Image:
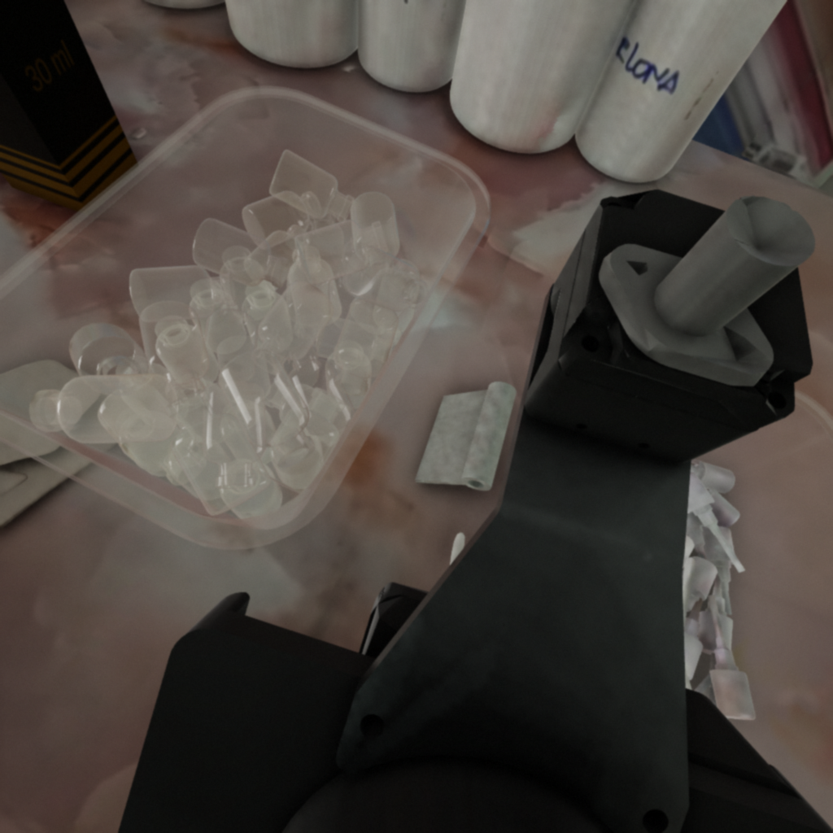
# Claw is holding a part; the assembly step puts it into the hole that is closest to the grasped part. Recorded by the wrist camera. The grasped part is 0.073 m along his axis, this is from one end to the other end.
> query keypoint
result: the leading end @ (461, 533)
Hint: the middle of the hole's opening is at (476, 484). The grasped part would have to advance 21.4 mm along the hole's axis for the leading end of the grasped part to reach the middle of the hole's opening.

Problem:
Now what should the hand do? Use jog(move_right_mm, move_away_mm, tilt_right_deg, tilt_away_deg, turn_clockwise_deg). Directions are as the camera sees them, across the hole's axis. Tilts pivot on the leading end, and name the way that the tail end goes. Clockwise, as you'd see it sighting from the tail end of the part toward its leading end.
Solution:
jog(0.3, 0.1, -2, -1, 0)
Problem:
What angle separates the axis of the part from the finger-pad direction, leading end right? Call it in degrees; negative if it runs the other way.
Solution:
-0.2
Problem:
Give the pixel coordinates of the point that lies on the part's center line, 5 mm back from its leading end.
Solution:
(458, 545)
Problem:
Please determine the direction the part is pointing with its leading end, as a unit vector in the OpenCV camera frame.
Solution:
[0.28, -0.86, 0.42]
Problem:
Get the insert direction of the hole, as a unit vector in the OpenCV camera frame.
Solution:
[0.31, -0.84, 0.44]
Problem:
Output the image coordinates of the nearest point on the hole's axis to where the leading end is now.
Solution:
(462, 533)
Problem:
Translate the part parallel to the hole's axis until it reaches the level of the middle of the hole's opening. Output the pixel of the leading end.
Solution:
(475, 483)
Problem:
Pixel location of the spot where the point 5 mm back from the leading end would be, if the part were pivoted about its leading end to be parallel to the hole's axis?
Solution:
(458, 545)
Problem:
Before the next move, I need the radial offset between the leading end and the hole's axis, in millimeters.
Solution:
0.3 mm
